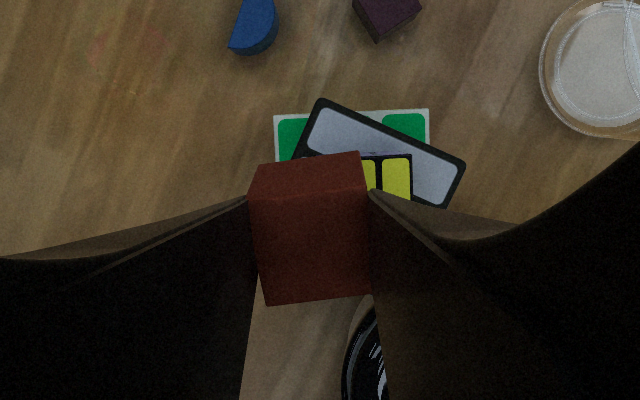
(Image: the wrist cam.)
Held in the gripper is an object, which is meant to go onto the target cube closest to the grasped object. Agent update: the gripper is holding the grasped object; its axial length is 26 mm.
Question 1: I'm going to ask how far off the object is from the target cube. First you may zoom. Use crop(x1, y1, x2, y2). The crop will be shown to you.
crop(130, 10, 460, 340)
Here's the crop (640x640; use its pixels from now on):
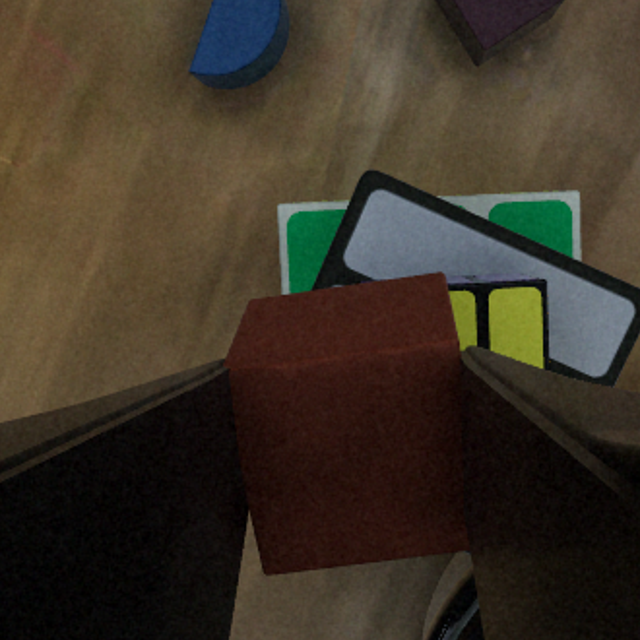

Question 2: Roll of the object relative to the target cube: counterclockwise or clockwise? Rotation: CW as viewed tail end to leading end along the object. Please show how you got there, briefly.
Across its leading end, its midline runs from (266, 388) to (456, 362)
Matched to the target cube, that would run from (265, 380) to (457, 371)
So it's rolled about 6° counterclockwise
So: Counterclockwise

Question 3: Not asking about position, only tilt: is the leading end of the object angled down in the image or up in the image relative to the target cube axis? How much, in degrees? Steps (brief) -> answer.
Leading end at (360, 375)
20 mm back along its center line: (357, 442)
If it were straight, that would be at (355, 400)
The difference has a component of 43.4 px down in the image
At about 8.69 px/mm, that's 43.4 / 8.69 = 5.0 mm
Its tail end leans asin(5.0 / 20) = 14° that way, so its leading end points up in the image
So: 14 deg up

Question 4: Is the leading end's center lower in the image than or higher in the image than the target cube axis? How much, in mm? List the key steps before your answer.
Leading end at (360, 375), target cube at (452, 382)
Gap along the axis ≈ 12.6 mm
Pushed straight on, it lands at (363, 363)
Its miss has a component of 18.7 px up in the image
Scale that way ≈ 6.8 px/mm
Offset = 18.7 / 6.8 = 2.8 mm
So: 2.8 mm higher

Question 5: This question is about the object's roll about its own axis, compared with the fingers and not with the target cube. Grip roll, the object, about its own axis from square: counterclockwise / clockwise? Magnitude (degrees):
6 deg counterclockwise
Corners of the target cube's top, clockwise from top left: (348, 289), (548, 278), (553, 474), (359, 483)
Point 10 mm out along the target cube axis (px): (456, 393)
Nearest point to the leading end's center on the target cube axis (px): (458, 396)
